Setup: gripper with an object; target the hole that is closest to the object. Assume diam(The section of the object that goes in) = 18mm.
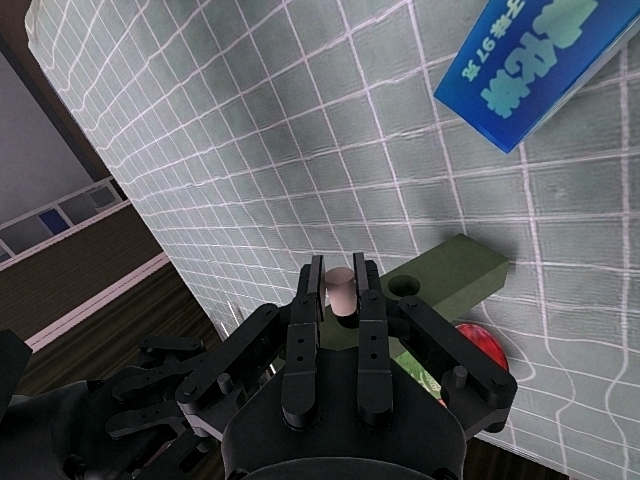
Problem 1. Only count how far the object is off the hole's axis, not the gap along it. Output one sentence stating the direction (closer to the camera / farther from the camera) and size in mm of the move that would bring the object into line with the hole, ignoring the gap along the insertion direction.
Move it 2.7 mm closer to the camera.

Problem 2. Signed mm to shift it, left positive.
-4.9 mm

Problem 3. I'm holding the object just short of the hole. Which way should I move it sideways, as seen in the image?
Right.

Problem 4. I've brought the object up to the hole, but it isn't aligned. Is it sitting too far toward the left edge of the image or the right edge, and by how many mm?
The left edge, 4.9 mm

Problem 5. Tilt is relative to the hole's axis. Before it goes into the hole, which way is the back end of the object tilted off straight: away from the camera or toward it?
The back end is tilted 10° away from the camera.
